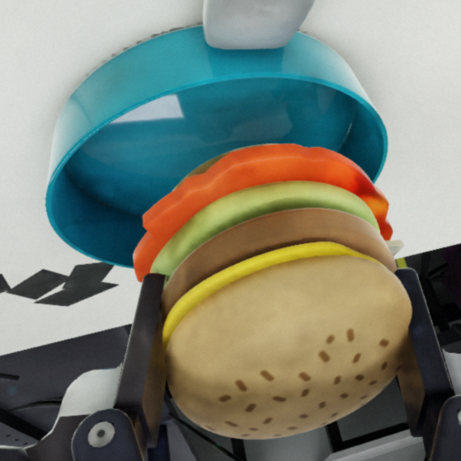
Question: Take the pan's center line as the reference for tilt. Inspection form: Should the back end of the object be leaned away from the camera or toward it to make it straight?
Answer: The back end should be leaned 12° away from the camera.

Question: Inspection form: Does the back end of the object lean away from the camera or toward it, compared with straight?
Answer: The back end leans 12° toward the camera.

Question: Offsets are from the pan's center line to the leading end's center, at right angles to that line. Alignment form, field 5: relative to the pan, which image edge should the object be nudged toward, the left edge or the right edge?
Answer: Left edge

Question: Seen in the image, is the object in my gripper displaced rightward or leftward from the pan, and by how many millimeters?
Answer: Rightward, 6.3 mm

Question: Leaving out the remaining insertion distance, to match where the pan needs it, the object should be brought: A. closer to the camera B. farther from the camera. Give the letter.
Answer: B
